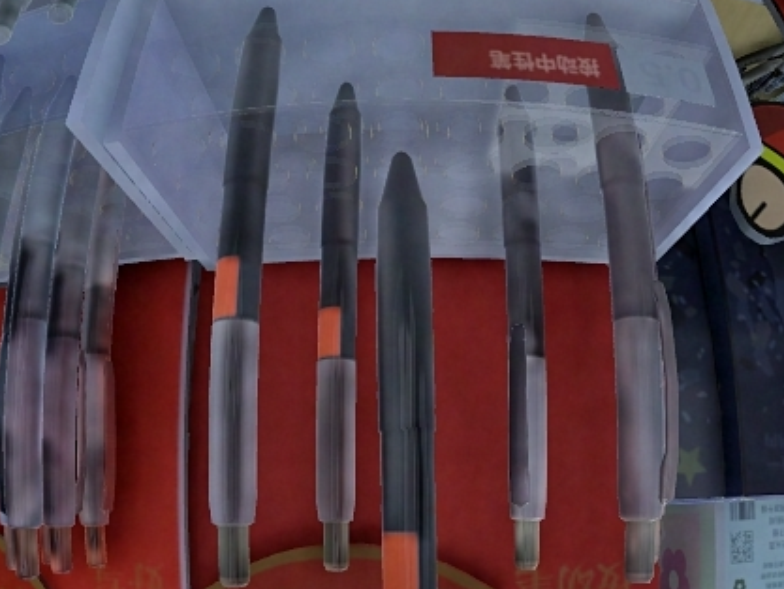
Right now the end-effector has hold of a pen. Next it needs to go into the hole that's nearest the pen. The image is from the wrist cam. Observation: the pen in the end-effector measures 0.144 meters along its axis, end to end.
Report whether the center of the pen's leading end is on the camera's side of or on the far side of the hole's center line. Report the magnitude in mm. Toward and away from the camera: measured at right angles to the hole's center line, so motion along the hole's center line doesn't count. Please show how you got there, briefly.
Leading end at (401, 154), hole at (399, 134)
Gap along the axis ≈ 9.7 mm
Pushed straight in, it lands at (400, 119)
Its miss has a component of 14.6 px towards the camera
Scale that way ≈ 2.67 px/mm
Offset = 14.6 / 2.67 = 5.5 mm
Answer: camera's side, 5.5 mm
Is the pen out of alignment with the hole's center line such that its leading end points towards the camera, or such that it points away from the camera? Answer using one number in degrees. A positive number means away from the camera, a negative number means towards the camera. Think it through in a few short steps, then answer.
If it were straight, the pen would be seen about 55° from end-on
It's seen about 57° from end-on
Its tail end leans 57 - 55 = 2° away from the camera, so its leading end points towards the camera
Answer: -2
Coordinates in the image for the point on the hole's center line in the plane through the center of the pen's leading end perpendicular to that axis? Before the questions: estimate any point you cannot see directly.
(399, 168)
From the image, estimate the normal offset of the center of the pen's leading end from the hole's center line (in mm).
5.5 mm
